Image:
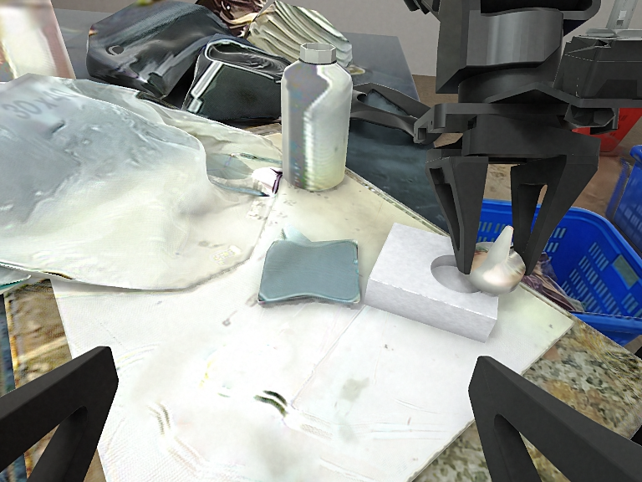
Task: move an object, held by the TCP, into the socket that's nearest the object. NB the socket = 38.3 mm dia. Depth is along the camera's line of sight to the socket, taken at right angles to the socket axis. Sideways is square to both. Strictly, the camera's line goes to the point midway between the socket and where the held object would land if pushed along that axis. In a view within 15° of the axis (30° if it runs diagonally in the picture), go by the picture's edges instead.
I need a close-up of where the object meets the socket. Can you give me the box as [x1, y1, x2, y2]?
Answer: [380, 180, 590, 390]
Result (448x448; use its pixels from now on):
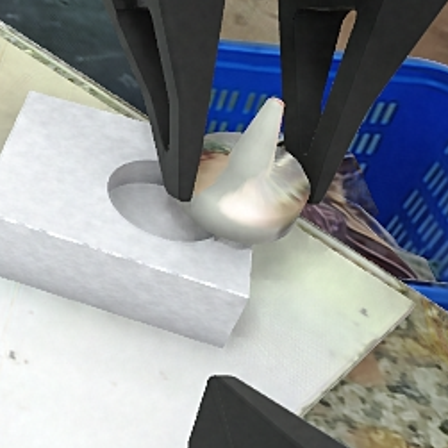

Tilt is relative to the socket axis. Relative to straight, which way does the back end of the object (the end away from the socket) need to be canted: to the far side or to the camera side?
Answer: Far side

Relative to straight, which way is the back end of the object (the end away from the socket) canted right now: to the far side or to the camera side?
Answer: Camera side

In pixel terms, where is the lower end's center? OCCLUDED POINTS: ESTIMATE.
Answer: (233, 200)

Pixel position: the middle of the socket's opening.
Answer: (167, 198)

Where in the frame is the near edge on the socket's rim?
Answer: (150, 234)

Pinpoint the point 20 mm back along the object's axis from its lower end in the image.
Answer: (253, 155)

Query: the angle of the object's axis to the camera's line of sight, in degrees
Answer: 48

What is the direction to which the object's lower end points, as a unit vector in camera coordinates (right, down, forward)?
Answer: [0.00, 0.74, 0.67]

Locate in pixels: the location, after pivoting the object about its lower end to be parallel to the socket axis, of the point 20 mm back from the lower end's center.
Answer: (255, 152)

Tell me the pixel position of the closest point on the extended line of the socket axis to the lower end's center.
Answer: (170, 189)

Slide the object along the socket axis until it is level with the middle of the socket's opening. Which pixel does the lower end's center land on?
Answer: (229, 209)
